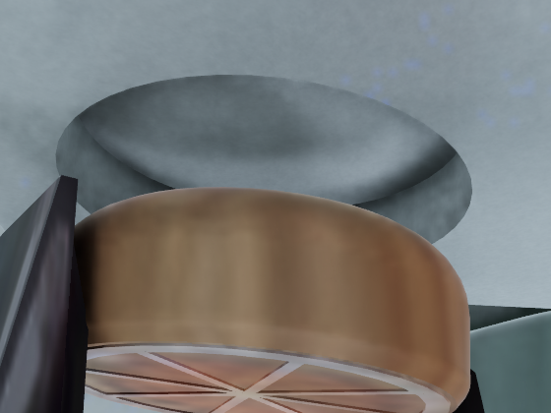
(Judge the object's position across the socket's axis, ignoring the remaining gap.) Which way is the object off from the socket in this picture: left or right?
right

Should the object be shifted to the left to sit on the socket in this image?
Yes

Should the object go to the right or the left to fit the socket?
It should go to the left.

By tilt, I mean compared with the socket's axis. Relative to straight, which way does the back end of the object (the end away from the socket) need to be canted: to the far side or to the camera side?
Camera side

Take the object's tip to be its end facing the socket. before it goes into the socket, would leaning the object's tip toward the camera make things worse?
yes

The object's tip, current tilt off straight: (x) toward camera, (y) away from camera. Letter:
x

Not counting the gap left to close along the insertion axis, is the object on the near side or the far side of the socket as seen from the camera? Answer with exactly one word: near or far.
near

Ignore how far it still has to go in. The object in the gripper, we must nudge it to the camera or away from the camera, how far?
Away from the camera, 2.6 mm.
